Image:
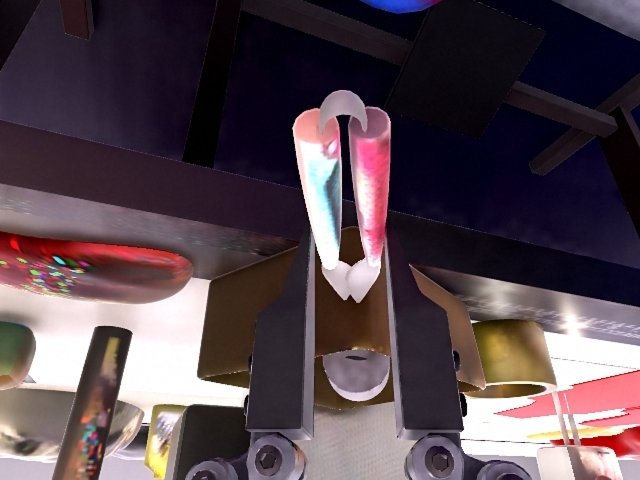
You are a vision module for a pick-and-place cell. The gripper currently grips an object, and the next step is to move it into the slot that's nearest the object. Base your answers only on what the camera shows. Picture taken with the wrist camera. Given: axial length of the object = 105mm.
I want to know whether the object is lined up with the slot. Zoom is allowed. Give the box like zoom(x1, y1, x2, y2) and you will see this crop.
zoom(280, 230, 460, 410)
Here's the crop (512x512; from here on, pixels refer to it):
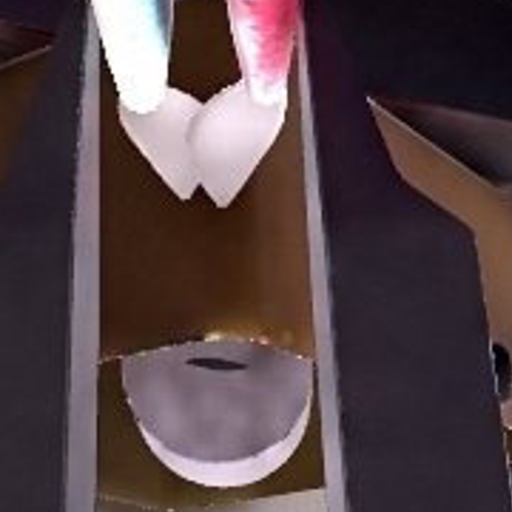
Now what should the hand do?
Move the object 2.4 mm left. Then push it straight in.
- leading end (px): [203, 202]
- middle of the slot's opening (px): [216, 364]
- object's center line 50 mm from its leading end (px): [190, 25]
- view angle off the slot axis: 14.5 deg
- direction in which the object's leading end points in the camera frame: [0.09, 0.51, 0.85]
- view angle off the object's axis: 22.6 deg
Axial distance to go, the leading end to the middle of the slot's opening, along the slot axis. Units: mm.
Hard to tell when looking along the axis: roughly 87 to 114 mm. A look from the side would help.
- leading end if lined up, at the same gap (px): [187, 201]
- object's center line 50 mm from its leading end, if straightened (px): [178, 32]
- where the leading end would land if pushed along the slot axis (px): [227, 365]
